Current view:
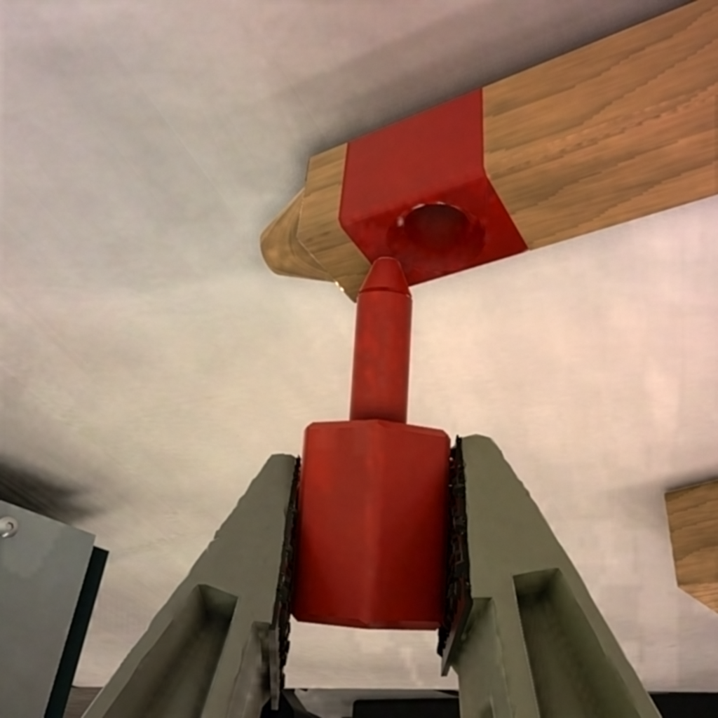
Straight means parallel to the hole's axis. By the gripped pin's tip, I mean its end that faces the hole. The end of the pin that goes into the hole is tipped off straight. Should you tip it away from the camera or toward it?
away

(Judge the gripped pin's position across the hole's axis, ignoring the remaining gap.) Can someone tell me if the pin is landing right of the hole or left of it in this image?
It's landing left of it.

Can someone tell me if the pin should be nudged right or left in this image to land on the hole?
It should be nudged right.
